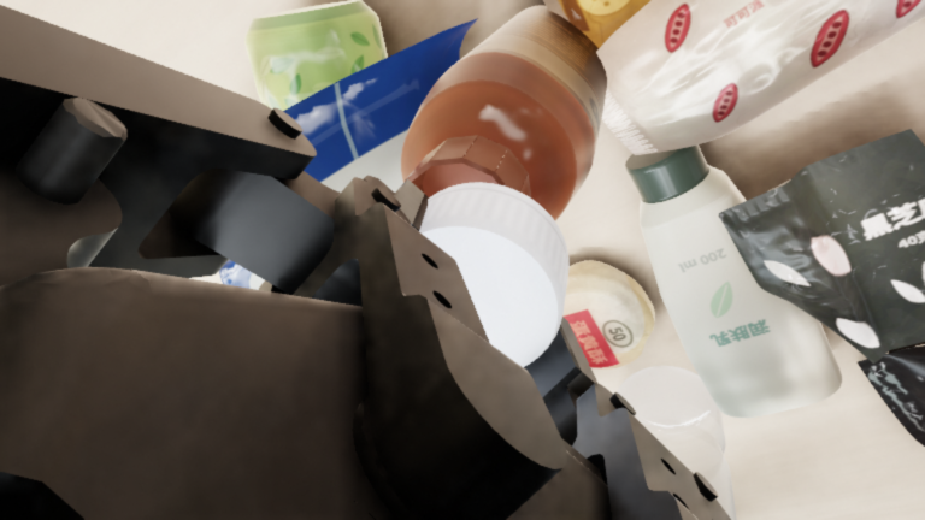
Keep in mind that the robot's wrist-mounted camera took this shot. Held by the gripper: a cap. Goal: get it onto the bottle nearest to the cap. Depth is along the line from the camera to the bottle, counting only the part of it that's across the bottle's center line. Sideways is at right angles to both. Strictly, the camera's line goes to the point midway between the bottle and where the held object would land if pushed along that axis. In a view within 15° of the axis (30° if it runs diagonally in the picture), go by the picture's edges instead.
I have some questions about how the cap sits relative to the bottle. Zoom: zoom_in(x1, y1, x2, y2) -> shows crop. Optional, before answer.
zoom_in(230, 20, 630, 420)
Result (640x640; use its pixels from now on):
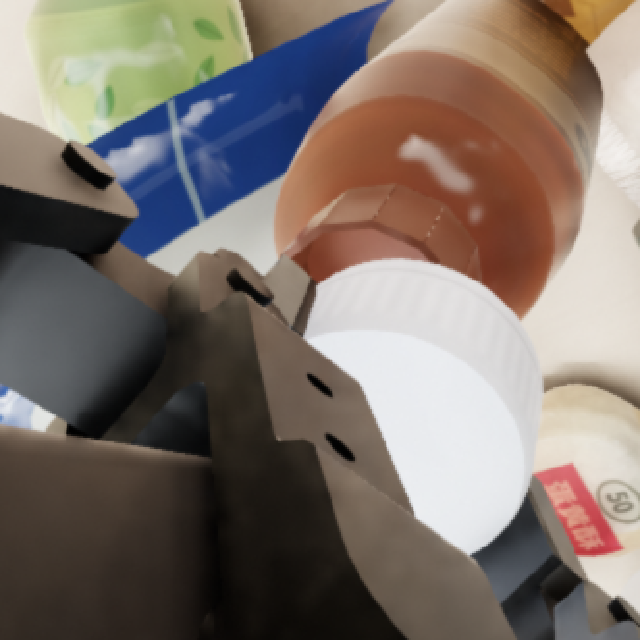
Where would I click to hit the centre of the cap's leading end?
(408, 378)
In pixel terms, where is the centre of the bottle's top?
(365, 317)
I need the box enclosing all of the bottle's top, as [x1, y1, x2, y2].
[268, 219, 466, 404]
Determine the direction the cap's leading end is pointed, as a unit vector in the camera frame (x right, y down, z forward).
[0.21, -0.49, 0.84]
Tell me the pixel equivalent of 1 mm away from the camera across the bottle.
5.4
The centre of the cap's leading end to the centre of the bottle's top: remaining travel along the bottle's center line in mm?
15.5 mm
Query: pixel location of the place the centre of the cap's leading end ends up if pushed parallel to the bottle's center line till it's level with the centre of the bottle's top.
(430, 331)
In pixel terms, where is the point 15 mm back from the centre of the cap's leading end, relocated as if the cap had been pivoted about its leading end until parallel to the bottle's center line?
(384, 434)
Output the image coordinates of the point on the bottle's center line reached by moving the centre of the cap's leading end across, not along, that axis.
(338, 362)
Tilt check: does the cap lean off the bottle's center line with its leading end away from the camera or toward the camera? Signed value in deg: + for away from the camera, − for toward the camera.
+1
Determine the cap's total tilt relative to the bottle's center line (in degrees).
2°
